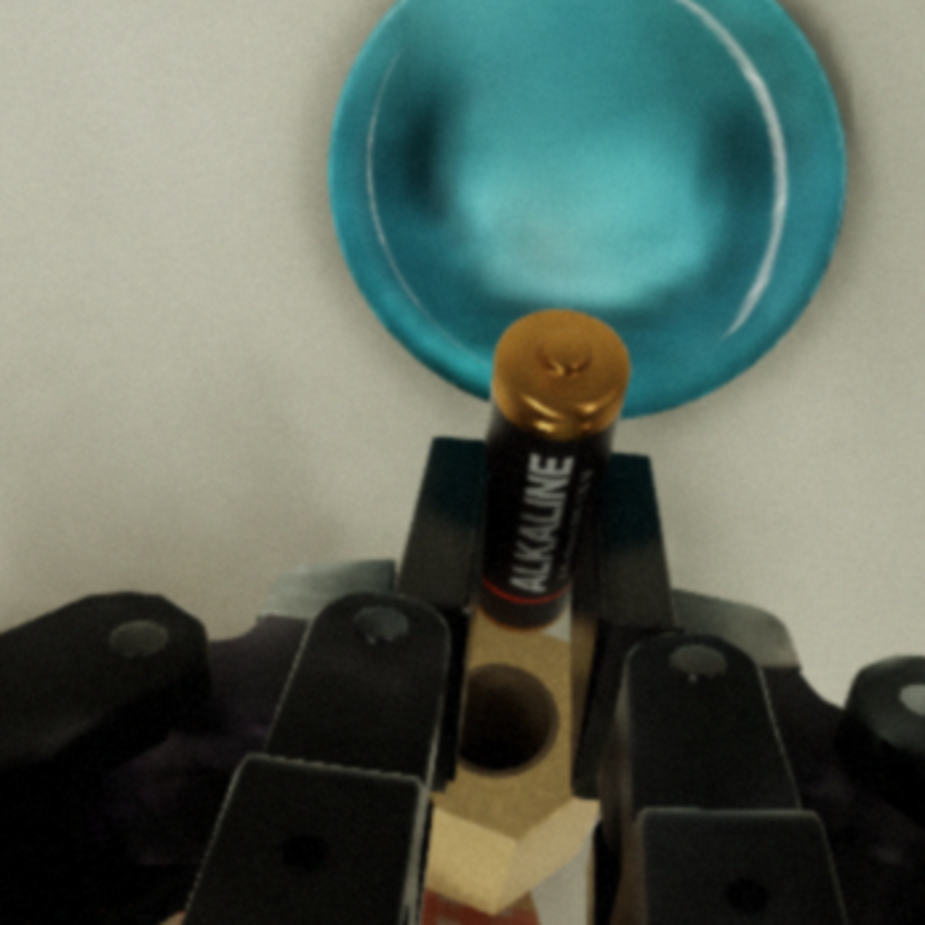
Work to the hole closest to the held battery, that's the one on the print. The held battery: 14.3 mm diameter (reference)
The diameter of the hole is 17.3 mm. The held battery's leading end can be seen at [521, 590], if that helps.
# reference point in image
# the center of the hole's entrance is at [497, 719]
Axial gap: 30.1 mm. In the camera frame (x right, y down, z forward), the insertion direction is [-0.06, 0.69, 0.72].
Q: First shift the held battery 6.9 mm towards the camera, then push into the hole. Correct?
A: Yes. It's already straight, so go ahead.
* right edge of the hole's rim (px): [551, 728]
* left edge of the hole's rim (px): [442, 710]
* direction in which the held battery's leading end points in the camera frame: [-0.07, 0.69, 0.72]
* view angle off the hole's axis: 23°
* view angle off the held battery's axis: 29°
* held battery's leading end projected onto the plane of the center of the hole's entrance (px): [506, 681]
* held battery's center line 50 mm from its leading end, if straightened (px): [561, 344]
